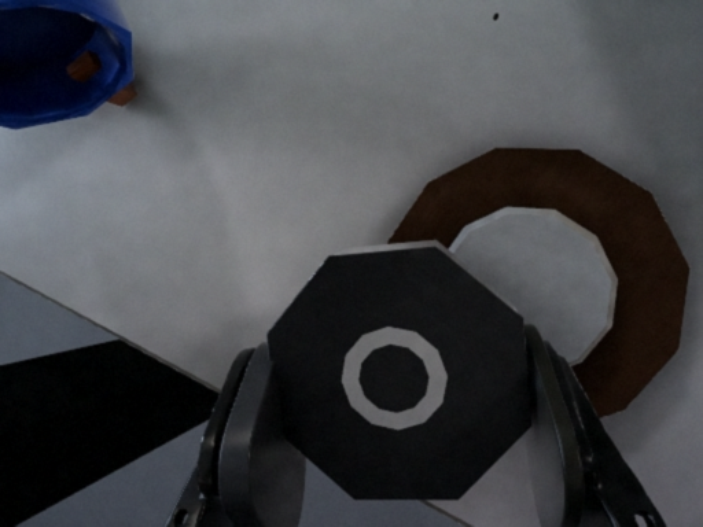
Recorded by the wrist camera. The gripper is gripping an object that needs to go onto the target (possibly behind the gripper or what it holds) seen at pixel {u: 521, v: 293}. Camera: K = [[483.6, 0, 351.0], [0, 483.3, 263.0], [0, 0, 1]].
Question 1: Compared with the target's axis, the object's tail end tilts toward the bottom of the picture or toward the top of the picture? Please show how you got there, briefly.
Leading end at (401, 346)
20 mm back along its center line: (396, 368)
If it were straight, that would be at (384, 363)
The difference has a component of 3.5 px toward the bottom of the picture
At about 3.94 px/mm, that's 3.5 / 3.94 = 0.9 mm
Its tail end leans asin(0.9 / 20) = 3° that way, so its leading end points toward the top of the picture
So: down
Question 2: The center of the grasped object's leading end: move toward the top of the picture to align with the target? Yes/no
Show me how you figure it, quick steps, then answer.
Leading end at (401, 346), target at (521, 293)
Gap along the axis ≈ 7.8 mm
Pushed straight on, it lands at (407, 341)
Its miss has a component of 53.3 px toward the bottom of the picture
Scale that way ≈ 3.37 px/mm
Offset = 53.3 / 3.37 = 15.8 mm
So: yes
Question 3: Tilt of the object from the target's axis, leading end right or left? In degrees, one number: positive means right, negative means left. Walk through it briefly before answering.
Leading end at (401, 346)
20 mm back along its center line: (396, 368)
If it were straight, that would be at (384, 363)
The difference has a component of 11.3 px right
At about 3.91 px/mm, that's 11.3 / 3.91 = 2.9 mm
Its tail end leans asin(2.9 / 20) = 8° that way, so its leading end points left
So: -8
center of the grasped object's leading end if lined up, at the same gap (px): (522, 296)
